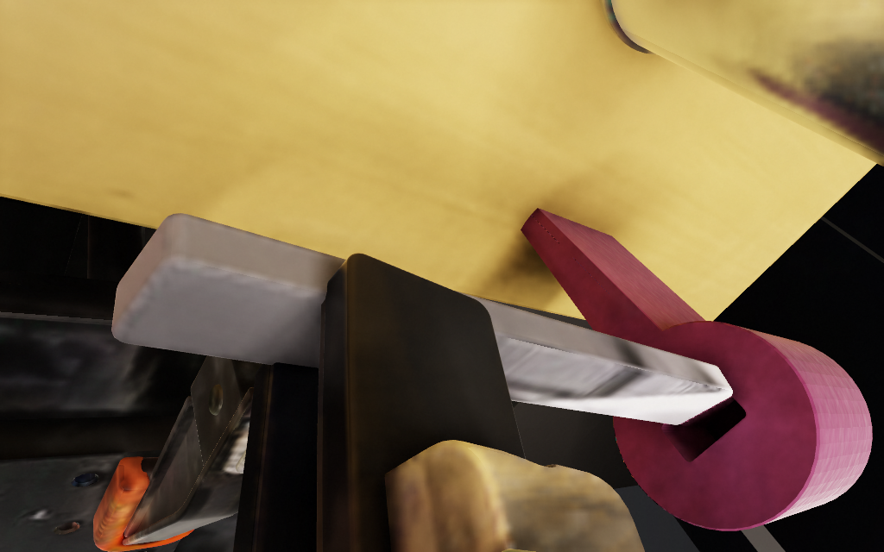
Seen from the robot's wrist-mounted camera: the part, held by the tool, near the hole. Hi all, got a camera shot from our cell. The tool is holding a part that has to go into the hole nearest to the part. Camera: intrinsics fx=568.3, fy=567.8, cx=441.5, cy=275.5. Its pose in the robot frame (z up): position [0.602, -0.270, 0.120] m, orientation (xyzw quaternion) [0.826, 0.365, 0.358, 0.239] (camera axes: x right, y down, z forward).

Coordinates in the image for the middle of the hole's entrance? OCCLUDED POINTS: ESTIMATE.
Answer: (701, 421)

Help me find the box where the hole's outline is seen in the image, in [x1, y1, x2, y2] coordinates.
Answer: [659, 377, 748, 464]

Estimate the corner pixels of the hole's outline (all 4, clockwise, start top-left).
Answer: (659, 427), (714, 377), (748, 414), (688, 464)

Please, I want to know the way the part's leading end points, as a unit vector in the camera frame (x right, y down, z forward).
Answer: [0.76, 0.24, 0.61]

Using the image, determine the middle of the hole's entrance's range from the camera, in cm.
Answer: 15.5 cm

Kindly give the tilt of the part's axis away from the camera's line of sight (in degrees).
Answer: 26.5°

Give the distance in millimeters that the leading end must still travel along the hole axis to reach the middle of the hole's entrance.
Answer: 3 mm

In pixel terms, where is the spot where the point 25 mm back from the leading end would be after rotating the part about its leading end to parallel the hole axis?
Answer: (647, 393)

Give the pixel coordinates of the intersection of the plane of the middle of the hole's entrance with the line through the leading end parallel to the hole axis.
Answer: (704, 396)

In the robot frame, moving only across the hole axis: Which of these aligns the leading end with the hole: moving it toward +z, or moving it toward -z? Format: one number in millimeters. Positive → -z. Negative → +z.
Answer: -4

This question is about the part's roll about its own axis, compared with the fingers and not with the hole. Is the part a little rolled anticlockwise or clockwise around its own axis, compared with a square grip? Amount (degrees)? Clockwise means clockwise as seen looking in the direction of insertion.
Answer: anticlockwise, 0.6°

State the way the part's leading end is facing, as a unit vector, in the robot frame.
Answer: [0.93, 0.36, 0.09]

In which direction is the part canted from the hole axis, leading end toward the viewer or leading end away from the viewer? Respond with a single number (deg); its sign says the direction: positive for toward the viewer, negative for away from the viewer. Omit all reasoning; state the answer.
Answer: +2.2

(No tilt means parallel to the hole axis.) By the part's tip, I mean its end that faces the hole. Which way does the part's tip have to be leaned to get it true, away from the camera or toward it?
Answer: Away

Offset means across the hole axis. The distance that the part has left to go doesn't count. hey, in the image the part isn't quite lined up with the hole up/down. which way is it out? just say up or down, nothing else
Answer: up

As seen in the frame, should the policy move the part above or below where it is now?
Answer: Below

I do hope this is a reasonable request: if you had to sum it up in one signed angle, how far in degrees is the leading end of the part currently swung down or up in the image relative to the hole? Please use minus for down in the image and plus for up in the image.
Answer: -4.8°

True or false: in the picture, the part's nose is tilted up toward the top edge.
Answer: False

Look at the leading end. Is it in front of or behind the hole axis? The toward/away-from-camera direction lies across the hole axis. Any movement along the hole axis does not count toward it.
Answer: in front

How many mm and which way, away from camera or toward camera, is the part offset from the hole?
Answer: 1 mm toward the camera.

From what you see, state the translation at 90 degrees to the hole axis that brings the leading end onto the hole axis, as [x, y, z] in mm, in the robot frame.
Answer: [1.8, -4.4, 3.8]

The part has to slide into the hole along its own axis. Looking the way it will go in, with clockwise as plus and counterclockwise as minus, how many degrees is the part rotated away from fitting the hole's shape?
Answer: +9.9°
